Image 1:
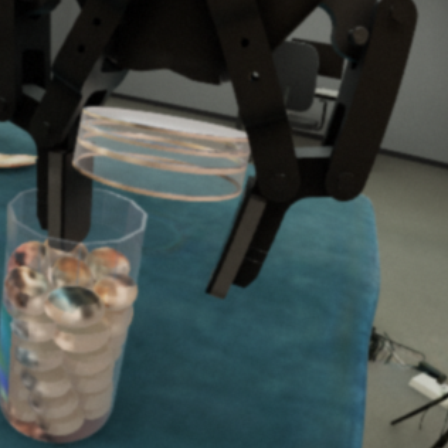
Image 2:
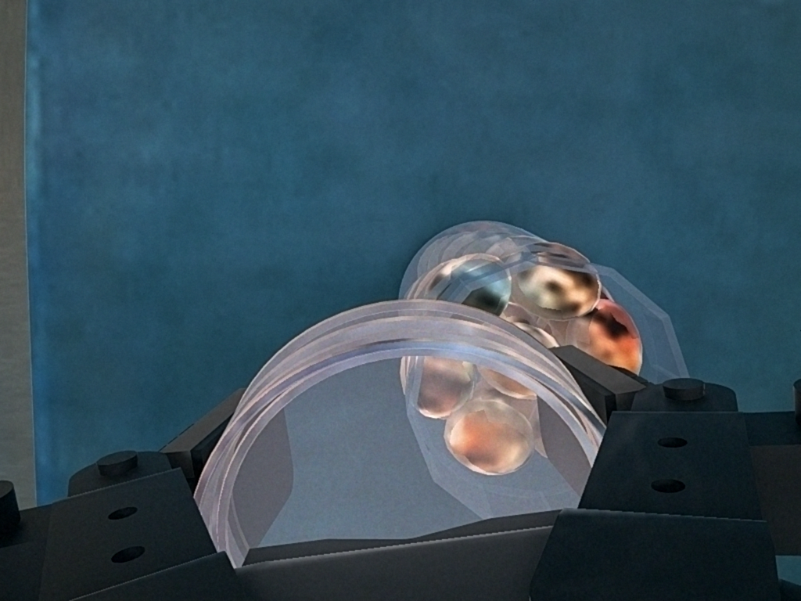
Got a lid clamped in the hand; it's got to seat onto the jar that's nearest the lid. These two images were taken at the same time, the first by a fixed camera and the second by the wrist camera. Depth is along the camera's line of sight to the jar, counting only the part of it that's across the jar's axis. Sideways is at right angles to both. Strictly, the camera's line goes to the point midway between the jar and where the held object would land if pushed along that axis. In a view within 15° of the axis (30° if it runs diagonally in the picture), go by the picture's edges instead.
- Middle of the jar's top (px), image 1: (77, 210)
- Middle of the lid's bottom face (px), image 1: (157, 174)
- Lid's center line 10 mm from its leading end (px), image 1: (162, 144)
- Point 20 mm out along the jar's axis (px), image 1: (83, 155)
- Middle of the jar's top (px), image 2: (549, 399)
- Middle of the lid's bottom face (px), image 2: (413, 481)
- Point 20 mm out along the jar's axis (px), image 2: (583, 438)
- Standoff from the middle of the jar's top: 17.9 mm
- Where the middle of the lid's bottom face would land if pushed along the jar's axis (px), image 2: (409, 439)
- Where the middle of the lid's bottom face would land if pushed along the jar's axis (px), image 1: (149, 224)
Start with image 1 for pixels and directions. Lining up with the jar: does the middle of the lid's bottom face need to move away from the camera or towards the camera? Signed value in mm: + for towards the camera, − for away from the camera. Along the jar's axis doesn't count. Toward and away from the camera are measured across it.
-4.4
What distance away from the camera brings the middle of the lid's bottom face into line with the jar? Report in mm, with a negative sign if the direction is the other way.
+4.4
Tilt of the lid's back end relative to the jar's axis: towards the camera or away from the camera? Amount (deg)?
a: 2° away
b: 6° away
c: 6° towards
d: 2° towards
b
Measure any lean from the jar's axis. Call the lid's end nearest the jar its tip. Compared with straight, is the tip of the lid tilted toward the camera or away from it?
The tip is tilted 6° toward the camera.
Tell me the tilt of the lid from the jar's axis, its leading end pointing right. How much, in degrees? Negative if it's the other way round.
-2
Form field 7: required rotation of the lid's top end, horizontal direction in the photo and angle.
Left, 2°
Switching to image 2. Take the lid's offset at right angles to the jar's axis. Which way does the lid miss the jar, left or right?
left
